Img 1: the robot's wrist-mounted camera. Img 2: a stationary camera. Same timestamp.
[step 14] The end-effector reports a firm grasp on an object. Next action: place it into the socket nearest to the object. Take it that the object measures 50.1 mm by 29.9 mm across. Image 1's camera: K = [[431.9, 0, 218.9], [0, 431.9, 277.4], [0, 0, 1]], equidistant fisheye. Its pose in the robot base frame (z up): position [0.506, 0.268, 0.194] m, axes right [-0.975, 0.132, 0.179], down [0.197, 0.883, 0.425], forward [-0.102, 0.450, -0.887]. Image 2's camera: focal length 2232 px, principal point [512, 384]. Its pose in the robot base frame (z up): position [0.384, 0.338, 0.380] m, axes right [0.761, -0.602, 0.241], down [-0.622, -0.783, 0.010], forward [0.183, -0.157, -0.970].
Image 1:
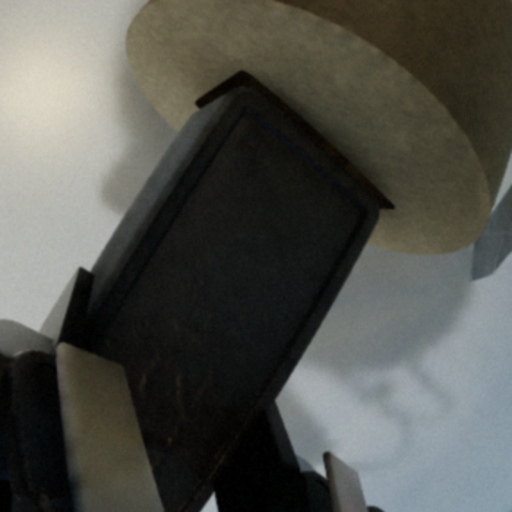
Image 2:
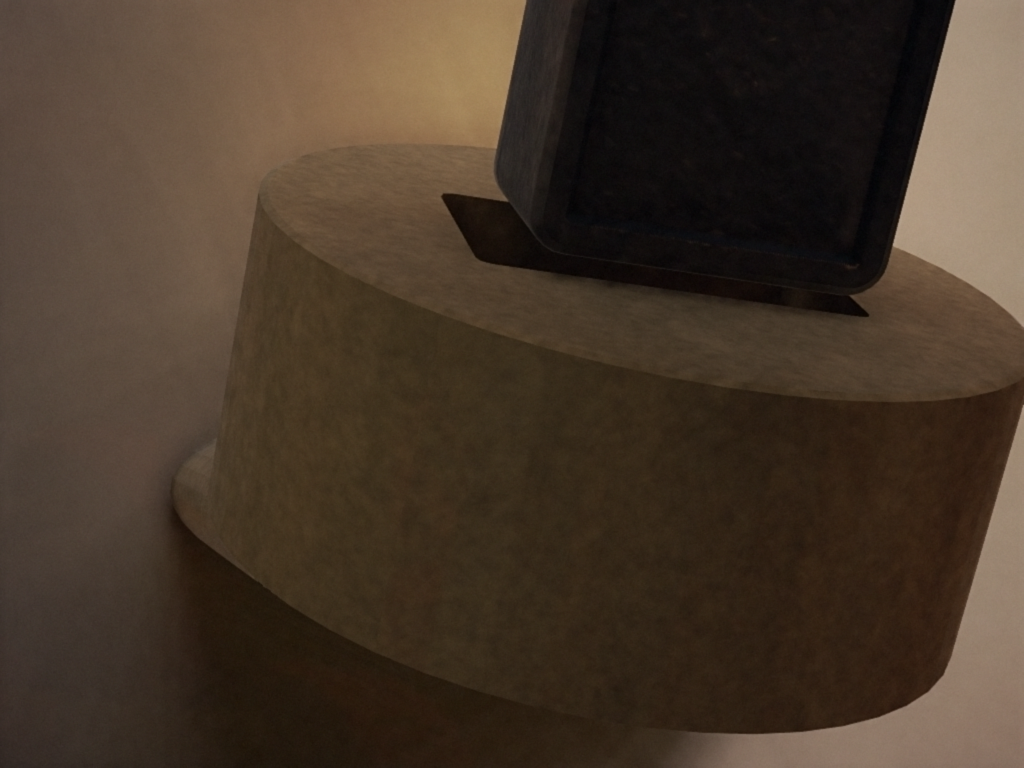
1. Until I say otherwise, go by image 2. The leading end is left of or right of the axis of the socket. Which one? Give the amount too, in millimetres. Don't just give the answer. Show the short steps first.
Leading end at [678, 248], socket at [648, 252]
Gap along the axis ≈ 2.5 mm
Pushed straight in, it lands at [674, 265]
Its miss has a component of 27.5 px right
Scale that way ≈ 7.2 px/mm
Offset = 27.5 / 7.2 = 3.8 mm
Answer: right, 3.8 mm
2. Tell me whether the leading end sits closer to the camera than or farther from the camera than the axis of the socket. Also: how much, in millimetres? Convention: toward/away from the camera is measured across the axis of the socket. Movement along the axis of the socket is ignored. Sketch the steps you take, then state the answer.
Image 2: leading end at [678, 248], socket at [648, 252]
Image 1: leading end at [291, 151], socket at [292, 151]
Let g be the gap along the axis, d the offset away from image 2's camera, and s the offset to the right in image 2
s ≈ 3.8 mm
In image 2 it looks 1.5 mm out along the axis: 0.97 g + 0.24 d = 1.5
In image 1 it looks -0.3 mm across the axis (right is positive): -0.65 d - 0.76 s = -0.3
Solving: g = 2.5 mm, d = -4.0 mm
Answer: closer, 4.0 mm
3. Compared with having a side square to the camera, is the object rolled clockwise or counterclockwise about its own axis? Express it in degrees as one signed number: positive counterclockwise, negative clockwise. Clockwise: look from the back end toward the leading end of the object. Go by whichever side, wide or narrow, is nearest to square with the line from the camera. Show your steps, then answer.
Across its leading end, its midline runs from [515, 223] to [834, 271]
Square to the camera, that would run from [513, 211] to [844, 285]
So it's rolled about 18° counterclockwise
Answer: 18
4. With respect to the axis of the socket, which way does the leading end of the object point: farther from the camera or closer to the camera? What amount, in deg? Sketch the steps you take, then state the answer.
Leading end at [678, 248]
30 mm back along its center line: [726, 34]
If it were straight, that would be at [727, 35]
The difference has a component of 0.6 px farther from the camera
At about 1.05 px/mm, that's 0.6 / 1.05 = 0.6 mm
Its back end leans asin(0.6 / 30) = 1° that way, so its leading end points closer to the camera
Answer: closer, 1°
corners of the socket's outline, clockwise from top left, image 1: [192, 103], [243, 68], [398, 209], [323, 207]
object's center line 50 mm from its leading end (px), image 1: [190, 317]
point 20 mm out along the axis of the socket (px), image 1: [257, 211]
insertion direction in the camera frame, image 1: [0.51, -0.86, 0.07]
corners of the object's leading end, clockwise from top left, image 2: [495, 197], [802, 244], [870, 302], [537, 253]
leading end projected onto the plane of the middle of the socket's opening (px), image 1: [296, 143]
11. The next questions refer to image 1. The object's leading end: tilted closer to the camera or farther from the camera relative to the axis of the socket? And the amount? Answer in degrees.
closer, 1°
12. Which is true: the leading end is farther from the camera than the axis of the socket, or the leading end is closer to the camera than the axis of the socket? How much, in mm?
closer, 5.5 mm
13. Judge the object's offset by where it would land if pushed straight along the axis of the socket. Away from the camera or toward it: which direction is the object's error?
Toward the camera.
